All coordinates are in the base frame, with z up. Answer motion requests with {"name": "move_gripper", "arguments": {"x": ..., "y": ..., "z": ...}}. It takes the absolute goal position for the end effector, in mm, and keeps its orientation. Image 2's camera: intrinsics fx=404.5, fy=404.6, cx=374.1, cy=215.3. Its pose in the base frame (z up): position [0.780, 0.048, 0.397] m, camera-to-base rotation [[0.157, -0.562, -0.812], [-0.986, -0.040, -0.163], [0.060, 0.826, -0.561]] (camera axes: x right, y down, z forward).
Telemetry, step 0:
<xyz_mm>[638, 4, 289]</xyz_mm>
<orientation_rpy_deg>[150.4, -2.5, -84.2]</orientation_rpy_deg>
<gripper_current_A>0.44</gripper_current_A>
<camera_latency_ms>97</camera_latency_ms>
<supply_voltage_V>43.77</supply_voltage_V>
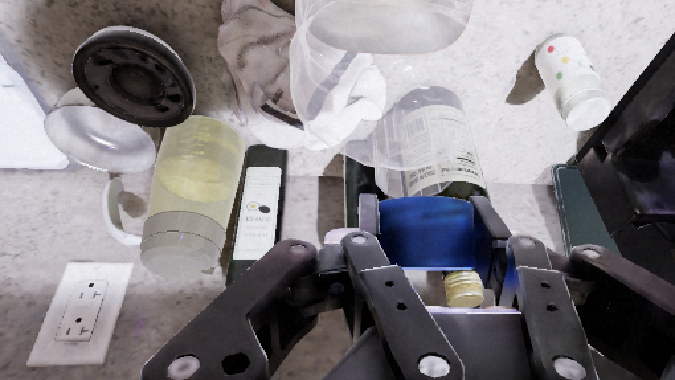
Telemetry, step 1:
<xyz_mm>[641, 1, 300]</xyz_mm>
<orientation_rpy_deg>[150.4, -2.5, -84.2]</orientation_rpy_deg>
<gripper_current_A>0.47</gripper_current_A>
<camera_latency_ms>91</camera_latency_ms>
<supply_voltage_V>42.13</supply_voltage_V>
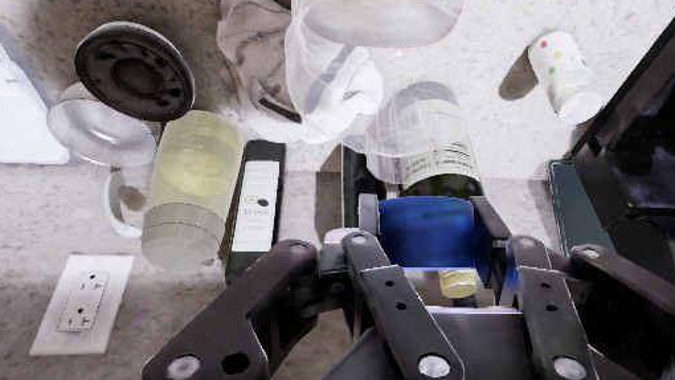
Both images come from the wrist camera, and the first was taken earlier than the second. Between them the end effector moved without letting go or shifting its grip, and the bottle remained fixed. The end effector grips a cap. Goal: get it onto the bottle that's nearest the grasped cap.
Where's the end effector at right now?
[641, 1, 300]
